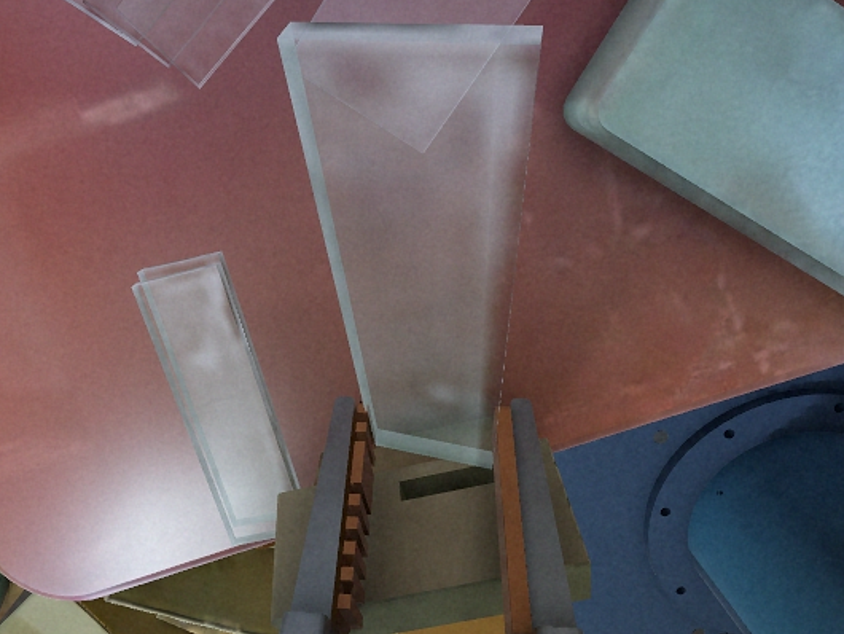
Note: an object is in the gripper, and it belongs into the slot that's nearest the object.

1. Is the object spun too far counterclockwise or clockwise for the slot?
Clockwise

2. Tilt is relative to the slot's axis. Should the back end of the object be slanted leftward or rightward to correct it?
It should be slanted leftward.

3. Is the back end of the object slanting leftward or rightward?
It slants rightward.

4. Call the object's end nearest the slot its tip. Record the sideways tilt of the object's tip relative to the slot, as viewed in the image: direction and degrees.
Left, 6.7°

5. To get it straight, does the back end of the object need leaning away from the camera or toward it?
Away from the camera

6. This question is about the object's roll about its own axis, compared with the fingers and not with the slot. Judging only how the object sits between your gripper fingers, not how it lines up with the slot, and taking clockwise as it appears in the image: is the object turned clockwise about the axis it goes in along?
Yes

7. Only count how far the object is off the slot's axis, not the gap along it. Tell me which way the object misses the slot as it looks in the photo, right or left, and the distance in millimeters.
Left, 2.7 millimeters

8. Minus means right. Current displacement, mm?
2.7 mm

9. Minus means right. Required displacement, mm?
-2.7 mm
